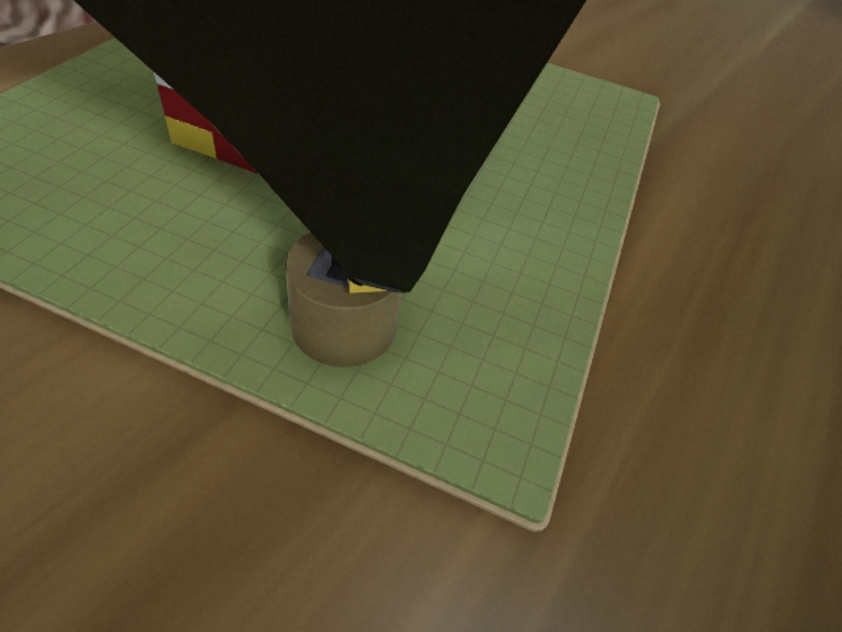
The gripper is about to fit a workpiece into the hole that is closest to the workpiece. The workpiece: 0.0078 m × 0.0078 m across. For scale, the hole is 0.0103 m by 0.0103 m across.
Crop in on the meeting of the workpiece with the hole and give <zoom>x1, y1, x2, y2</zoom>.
<zoom>260, 210, 440, 390</zoom>
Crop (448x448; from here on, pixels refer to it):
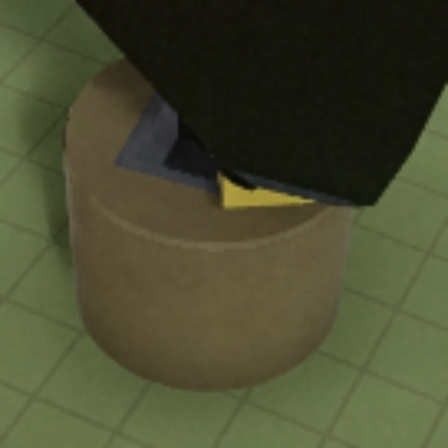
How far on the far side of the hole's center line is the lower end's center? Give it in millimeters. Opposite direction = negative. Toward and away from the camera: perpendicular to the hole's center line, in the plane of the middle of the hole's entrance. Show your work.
Lower end at (266, 169), hole at (214, 134)
Gap along the axis ≈ 2.2 mm
Pushed straight in, it lands at (265, 188)
Its miss has a component of 50.9 px closer to the camera
Scale that way ≈ 8.58 px/mm
Offset = 50.9 / 8.58 = 5.9 mm
So: -5.9
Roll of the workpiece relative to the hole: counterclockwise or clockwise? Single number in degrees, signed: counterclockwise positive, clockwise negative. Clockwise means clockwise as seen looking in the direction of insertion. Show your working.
Across its lower end, its midline runs from (218, 172) to (314, 167)
Matched to the hole, that would run from (220, 157) to (312, 182)
So it's rolled about 26° counterclockwise
So: 26
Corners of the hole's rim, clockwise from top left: (178, 79), (291, 110), (253, 191), (133, 158)
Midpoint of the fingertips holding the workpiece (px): (218, 96)
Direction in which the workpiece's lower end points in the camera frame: [-0.13, 0.65, 0.75]
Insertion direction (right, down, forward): [-0.12, 0.64, 0.76]
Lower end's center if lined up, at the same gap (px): (215, 115)
